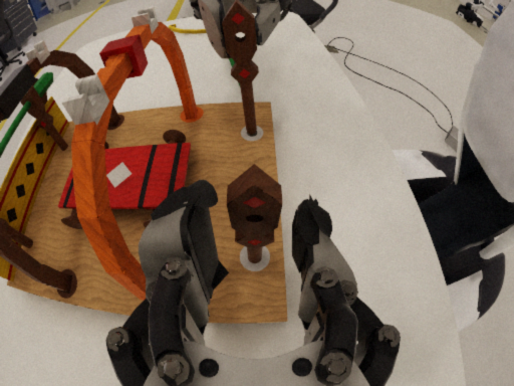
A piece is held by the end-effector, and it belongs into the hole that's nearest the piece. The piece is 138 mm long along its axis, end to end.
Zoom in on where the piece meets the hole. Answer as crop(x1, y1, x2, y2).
crop(200, 60, 310, 170)
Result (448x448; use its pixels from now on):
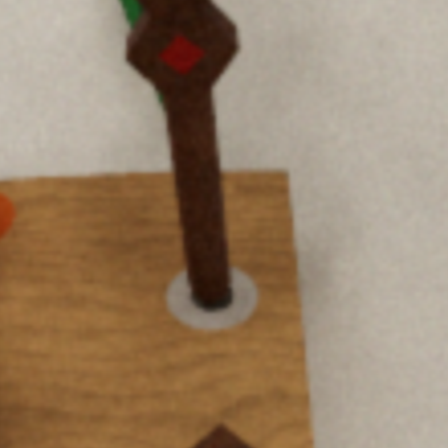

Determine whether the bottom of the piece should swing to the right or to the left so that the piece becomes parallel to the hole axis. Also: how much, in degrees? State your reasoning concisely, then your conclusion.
Bottom at [210, 291]
50 mm back along its center line: [192, 133]
If it were straight, that would be at [208, 137]
The difference has a component of 16.4 px to the left
At about 4.47 px/mm, that's 16.4 / 4.47 = 3.7 mm
Its top leans asin(3.7 / 50) = 4° that way, so its bottom points to the right
Answer: 4° left

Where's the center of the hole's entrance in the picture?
[212, 295]

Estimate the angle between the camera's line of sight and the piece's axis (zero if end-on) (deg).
46

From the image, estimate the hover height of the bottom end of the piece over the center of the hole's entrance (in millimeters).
1.8

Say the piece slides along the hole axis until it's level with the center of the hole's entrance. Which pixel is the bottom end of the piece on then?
[210, 296]

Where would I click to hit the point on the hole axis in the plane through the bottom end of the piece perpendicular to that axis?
[212, 290]
